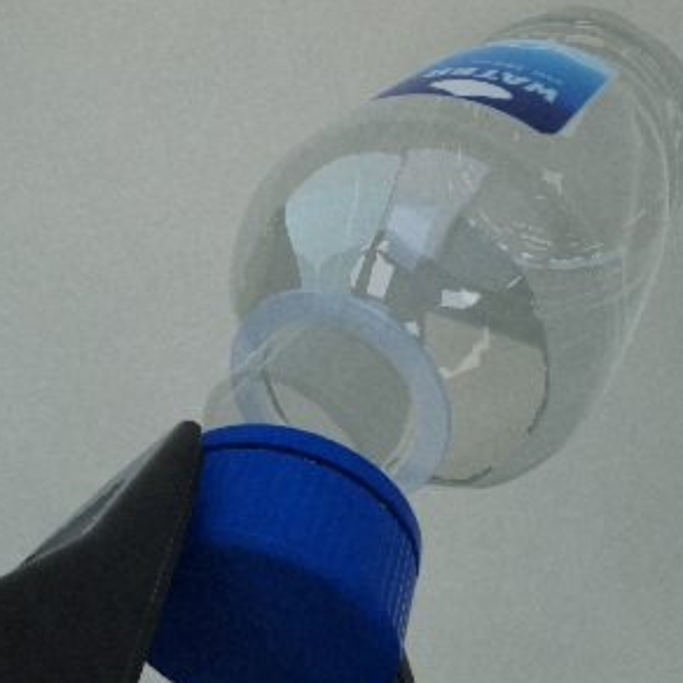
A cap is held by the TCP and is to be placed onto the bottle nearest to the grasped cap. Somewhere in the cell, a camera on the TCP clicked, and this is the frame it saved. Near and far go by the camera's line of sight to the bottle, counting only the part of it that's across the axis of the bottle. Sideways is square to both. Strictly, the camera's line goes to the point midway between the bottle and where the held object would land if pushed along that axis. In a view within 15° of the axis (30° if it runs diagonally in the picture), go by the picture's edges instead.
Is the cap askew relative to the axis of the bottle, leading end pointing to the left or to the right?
Left
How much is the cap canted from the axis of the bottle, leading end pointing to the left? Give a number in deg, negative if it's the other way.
14.7
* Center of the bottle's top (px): (284, 457)
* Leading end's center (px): (285, 528)
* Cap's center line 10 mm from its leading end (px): (260, 599)
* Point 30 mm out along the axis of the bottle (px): (128, 631)
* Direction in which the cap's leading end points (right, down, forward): [0.25, -0.64, 0.73]
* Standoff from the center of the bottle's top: 9.6 mm
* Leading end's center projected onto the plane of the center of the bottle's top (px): (325, 479)
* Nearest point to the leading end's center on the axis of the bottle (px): (242, 504)
